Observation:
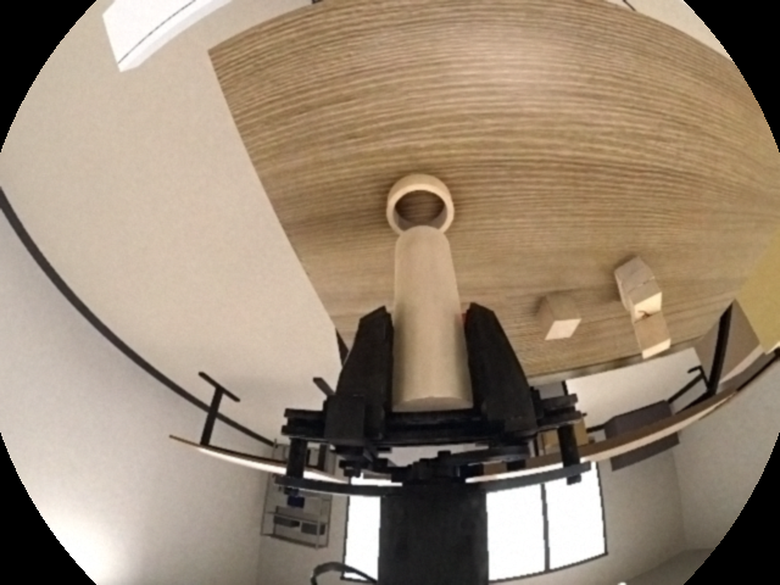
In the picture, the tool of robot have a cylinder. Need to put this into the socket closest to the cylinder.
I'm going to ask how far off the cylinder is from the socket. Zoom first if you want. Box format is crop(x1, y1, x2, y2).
crop(270, 120, 560, 410)
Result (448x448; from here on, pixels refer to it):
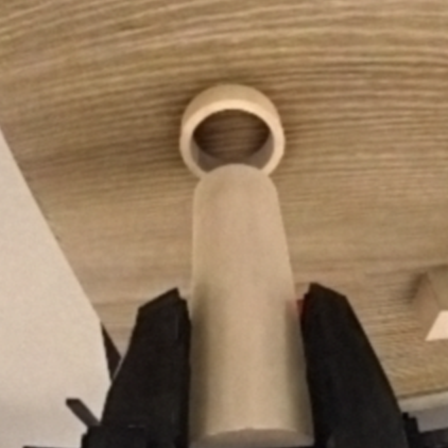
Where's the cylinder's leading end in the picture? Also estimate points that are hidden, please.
(235, 197)
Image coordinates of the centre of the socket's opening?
(232, 146)
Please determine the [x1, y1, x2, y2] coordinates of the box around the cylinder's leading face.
[194, 163, 276, 228]
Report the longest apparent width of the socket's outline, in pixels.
84
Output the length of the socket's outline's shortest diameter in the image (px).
70
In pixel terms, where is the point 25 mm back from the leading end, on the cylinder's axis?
(239, 247)
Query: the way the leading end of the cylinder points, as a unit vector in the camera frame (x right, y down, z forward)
[0.03, -0.73, 0.68]
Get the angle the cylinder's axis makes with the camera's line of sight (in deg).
38
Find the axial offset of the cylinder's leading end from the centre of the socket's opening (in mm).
25.5
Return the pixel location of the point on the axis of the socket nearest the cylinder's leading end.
(235, 185)
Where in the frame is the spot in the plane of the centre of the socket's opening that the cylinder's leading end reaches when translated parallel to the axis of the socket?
(232, 157)
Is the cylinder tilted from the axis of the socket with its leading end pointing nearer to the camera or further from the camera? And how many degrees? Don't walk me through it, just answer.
1 degree further
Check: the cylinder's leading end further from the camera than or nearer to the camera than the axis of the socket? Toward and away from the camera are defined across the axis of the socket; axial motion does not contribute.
Further
